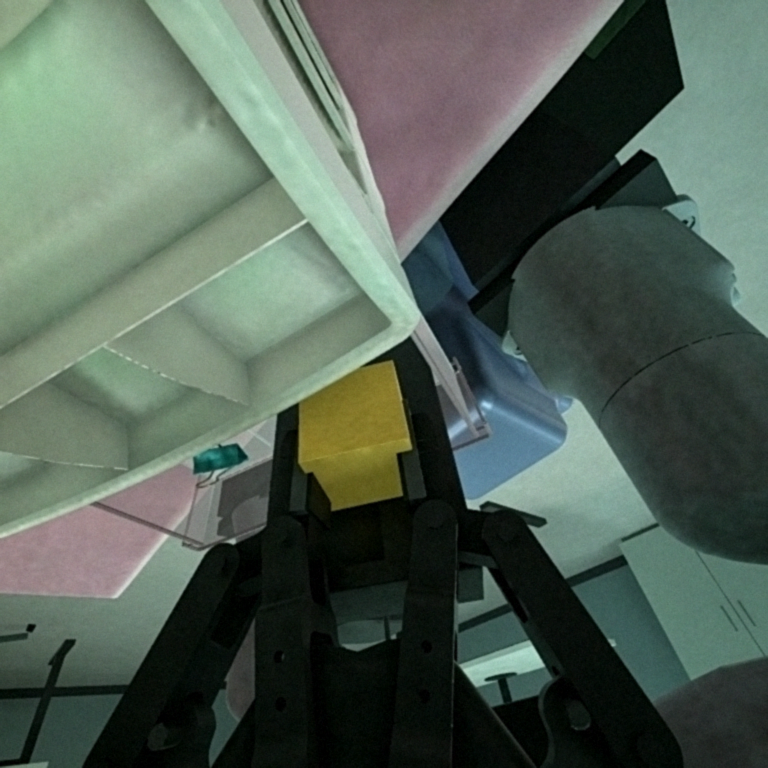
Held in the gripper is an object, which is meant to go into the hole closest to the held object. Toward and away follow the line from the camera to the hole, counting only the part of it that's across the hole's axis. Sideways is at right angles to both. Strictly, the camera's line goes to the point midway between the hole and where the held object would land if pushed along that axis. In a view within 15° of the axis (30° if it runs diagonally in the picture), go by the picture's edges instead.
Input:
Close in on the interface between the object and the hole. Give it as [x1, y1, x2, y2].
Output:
[260, 320, 570, 630]
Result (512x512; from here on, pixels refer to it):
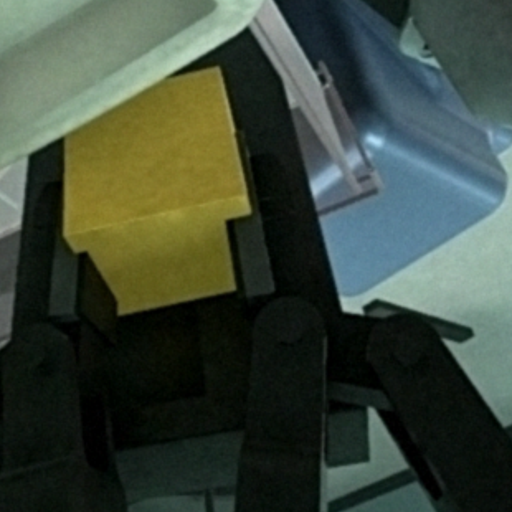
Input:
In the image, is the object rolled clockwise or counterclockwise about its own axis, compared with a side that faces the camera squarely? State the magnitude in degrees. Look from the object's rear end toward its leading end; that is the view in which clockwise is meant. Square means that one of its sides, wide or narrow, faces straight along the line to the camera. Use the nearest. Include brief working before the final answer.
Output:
Across its leading end, its midline runs from [113, 249] to [255, 217]
Square to the camera, that would run from [115, 262] to [250, 204]
So it's rolled about 13° clockwise
Answer: Clockwise, 13°
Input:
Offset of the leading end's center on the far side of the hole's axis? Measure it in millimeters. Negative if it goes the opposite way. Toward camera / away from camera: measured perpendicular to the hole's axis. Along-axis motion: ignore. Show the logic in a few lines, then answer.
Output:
Leading end at [183, 233], hole at [118, 326]
Gap along the axis ≈ 2.5 mm
Pushed straight in, it lands at [186, 238]
Its miss has a component of 41.8 px farther from the camera
Scale that way ≈ 3.7 px/mm
Offset = 41.8 / 3.7 = 11.3 mm
Answer: +11.3
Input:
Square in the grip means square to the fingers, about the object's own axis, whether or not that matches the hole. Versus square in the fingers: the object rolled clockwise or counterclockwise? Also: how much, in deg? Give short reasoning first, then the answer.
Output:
Across its leading end, its midline runs from [113, 249] to [255, 217]
Square in the fingers, that would run from [113, 242] to [256, 224]
So it's rolled about 6° counterclockwise
Answer: Counterclockwise, 6°
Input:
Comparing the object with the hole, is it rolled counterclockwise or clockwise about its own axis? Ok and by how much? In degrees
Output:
Counterclockwise, 2°
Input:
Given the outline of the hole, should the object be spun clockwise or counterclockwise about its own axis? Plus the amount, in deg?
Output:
Clockwise, 2°
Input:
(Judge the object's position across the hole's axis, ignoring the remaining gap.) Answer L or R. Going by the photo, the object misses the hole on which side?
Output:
R
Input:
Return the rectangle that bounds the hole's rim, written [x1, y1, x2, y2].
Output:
[34, 240, 206, 425]
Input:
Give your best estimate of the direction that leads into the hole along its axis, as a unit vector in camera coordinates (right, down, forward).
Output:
[0.19, 0.66, 0.73]
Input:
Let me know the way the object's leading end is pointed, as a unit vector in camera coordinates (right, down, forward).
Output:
[0.19, 0.65, 0.73]
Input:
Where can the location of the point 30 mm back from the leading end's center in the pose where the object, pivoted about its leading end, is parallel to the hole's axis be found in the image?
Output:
[153, 159]
